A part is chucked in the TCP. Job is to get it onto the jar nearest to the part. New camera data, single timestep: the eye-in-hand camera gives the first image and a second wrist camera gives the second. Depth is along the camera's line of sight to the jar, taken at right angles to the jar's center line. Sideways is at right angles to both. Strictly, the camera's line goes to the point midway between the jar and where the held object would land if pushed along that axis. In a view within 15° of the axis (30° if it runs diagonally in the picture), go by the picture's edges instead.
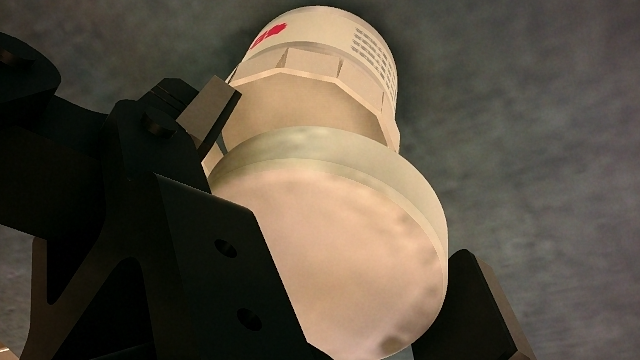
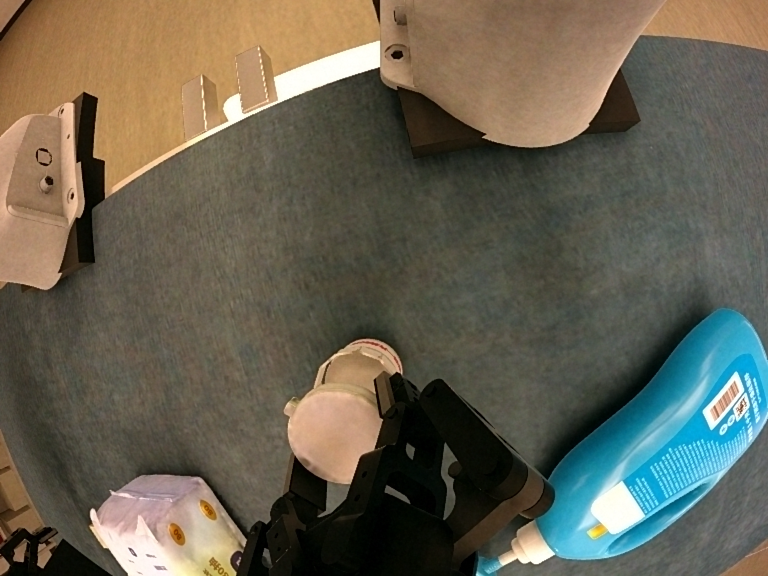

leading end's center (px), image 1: (320,233)
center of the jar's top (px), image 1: (295,161)
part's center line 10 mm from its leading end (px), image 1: (312,265)
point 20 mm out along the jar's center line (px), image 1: (280,211)
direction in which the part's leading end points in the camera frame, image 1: [0.17, -0.56, 0.81]
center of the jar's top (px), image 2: (355,392)
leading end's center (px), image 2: (344,428)
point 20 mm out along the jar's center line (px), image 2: (348,405)
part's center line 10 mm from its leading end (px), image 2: (340,437)
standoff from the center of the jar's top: 0.028 m
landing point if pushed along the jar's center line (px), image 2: (355,408)
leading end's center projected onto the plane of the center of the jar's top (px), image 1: (336,160)
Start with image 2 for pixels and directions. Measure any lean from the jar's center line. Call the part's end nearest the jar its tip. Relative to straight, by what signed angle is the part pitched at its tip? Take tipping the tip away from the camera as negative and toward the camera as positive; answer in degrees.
-2°
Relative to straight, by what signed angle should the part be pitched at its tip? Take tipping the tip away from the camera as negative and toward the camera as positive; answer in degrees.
+2°
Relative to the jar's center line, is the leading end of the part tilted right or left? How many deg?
1 deg left
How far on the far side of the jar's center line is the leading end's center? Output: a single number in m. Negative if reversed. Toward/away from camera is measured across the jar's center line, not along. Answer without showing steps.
0.009
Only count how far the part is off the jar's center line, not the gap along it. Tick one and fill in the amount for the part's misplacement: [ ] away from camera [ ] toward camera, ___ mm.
Away from camera, 9 mm
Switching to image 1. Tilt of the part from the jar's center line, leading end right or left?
right
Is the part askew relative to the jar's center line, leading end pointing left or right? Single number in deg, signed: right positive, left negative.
2
